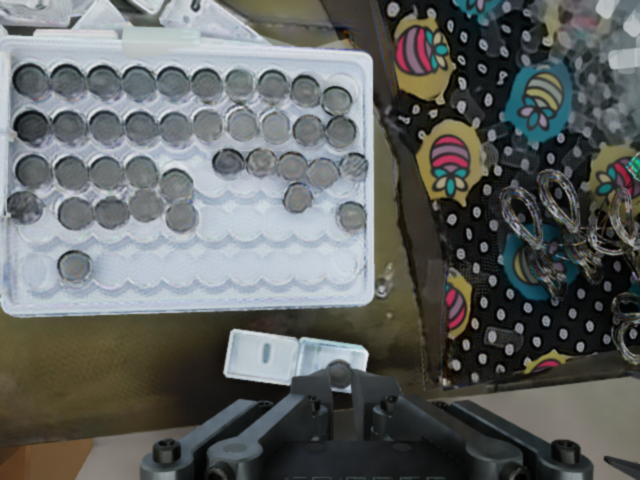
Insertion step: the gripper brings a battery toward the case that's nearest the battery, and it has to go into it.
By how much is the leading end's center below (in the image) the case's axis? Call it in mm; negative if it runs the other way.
+1.4
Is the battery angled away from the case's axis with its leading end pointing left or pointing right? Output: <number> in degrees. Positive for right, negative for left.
+8
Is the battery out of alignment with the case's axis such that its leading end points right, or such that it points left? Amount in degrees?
Right, 8 deg
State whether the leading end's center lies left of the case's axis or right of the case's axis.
Right
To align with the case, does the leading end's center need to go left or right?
Left
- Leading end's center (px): (338,372)
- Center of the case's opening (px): (332,367)
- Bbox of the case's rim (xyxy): [297, 343, 365, 391]
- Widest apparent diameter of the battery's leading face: 30 px
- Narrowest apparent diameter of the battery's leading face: 29 px
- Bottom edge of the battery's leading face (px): (338,387)
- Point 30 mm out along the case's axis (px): (347,388)
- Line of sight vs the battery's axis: 18 deg
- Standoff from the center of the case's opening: 2.9 mm
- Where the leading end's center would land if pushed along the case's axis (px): (337,371)
